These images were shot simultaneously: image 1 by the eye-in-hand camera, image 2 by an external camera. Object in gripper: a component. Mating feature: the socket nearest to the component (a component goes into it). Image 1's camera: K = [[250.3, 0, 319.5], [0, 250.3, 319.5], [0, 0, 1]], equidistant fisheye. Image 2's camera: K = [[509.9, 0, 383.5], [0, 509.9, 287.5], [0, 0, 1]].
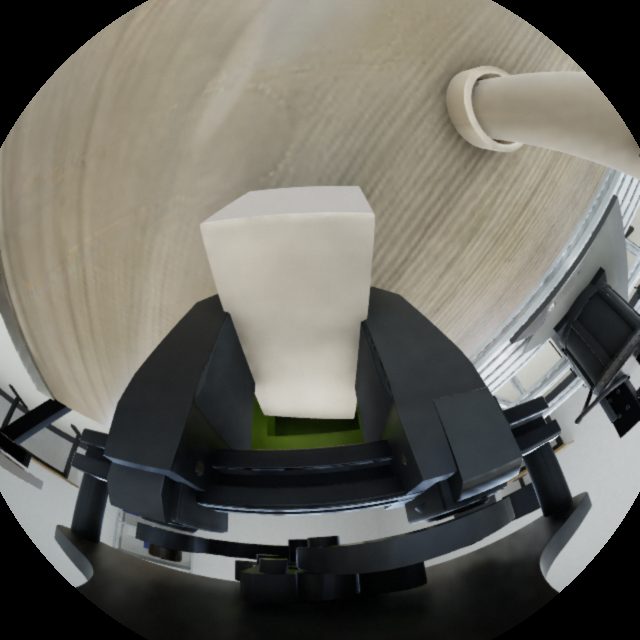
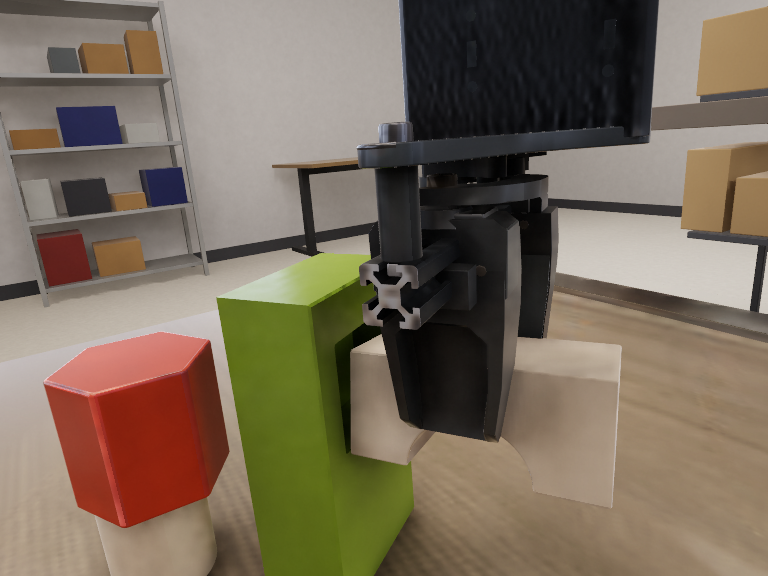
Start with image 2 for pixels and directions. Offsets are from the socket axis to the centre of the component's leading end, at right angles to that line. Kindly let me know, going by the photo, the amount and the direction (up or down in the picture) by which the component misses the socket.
Down, 3 mm

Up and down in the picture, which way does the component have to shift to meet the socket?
Up

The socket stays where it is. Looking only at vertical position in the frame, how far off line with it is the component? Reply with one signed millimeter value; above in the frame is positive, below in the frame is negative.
-3 mm

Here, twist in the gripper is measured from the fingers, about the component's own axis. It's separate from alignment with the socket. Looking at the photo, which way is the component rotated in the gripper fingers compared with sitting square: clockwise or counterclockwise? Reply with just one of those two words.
clockwise

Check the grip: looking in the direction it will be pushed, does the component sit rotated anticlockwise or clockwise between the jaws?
It sits rotated clockwise between the jaws.

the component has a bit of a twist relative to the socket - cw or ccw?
cw

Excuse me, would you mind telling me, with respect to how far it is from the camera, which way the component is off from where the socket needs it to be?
Too far from the camera
